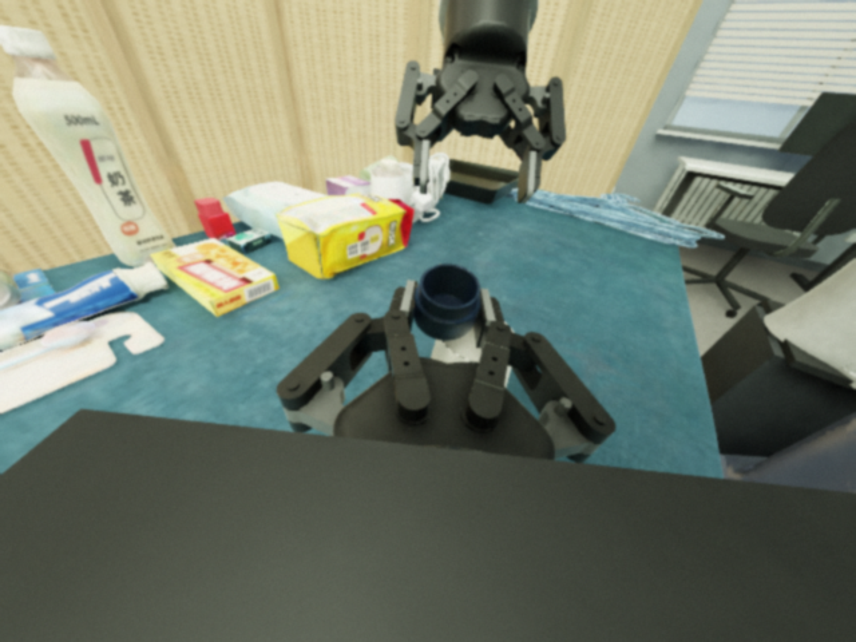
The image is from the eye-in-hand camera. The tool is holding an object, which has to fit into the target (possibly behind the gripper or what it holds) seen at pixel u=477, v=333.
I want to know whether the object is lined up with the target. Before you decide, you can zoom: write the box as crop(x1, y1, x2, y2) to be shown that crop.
crop(280, 210, 550, 480)
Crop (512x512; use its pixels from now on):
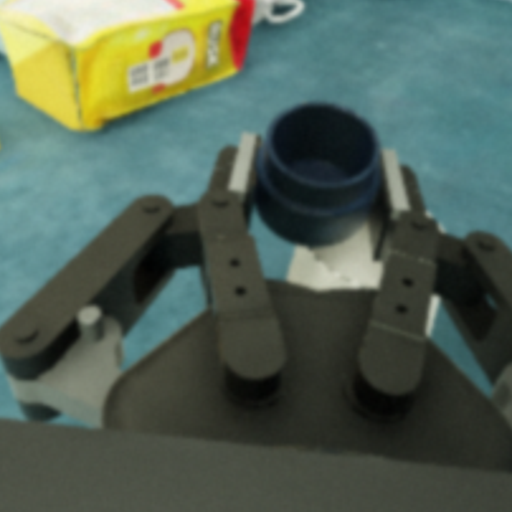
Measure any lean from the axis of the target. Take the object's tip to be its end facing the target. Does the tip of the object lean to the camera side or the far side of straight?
It leans to the far side, by 15°.
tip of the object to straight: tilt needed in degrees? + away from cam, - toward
-15°
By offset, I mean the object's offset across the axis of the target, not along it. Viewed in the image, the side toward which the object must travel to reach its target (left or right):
Right
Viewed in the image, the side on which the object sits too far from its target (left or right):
Left
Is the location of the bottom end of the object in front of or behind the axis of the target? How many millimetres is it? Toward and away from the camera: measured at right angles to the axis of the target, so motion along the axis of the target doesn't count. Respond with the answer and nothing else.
0.6 mm behind
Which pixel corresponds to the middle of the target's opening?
(375, 234)
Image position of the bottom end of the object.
(311, 201)
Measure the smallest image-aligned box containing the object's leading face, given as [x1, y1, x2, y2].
[254, 157, 368, 250]
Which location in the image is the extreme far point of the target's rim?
(381, 193)
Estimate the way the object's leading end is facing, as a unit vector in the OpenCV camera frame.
[-0.07, 0.58, 0.81]
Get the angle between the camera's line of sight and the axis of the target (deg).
50
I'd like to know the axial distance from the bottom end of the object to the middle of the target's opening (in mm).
8.8
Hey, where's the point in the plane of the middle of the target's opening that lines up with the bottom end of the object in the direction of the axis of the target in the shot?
(308, 219)
